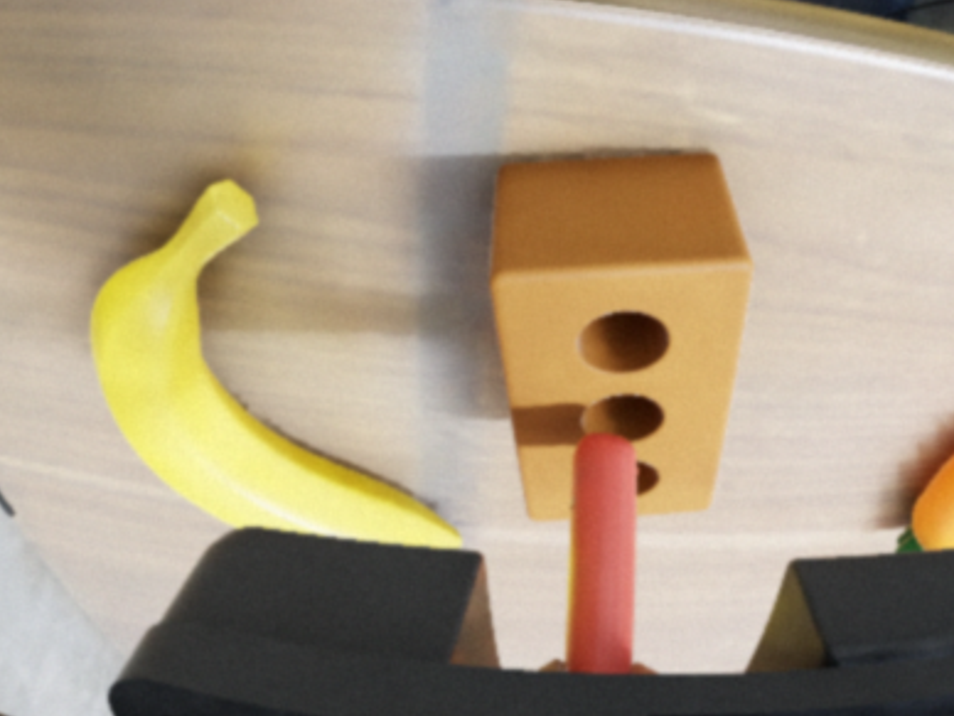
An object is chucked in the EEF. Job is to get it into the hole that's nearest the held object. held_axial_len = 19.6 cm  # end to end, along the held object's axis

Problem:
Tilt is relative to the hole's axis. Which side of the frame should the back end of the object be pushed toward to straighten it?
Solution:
Right

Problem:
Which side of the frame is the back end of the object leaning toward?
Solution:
Left
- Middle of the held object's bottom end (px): (605, 441)
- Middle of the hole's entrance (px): (622, 420)
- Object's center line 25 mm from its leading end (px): (594, 532)
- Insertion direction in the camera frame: [-0.03, -0.63, 0.77]
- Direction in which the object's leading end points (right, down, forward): [0.13, -0.64, 0.76]
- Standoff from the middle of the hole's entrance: 5.9 mm
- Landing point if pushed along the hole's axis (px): (603, 421)
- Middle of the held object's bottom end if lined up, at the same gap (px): (624, 439)
